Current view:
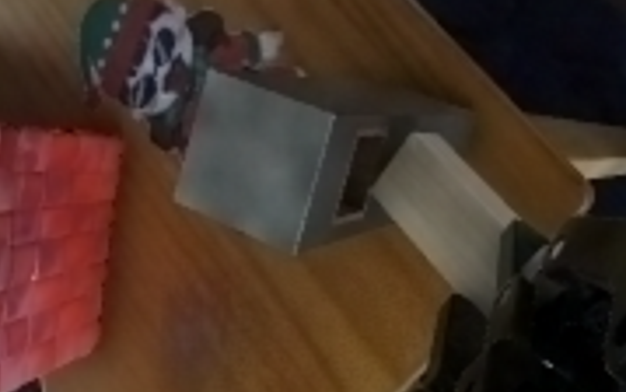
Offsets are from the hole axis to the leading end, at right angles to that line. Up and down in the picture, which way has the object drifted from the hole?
Up

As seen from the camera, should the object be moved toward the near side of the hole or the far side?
near

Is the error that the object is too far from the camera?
Yes

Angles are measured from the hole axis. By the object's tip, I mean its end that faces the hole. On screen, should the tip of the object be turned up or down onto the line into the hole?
down
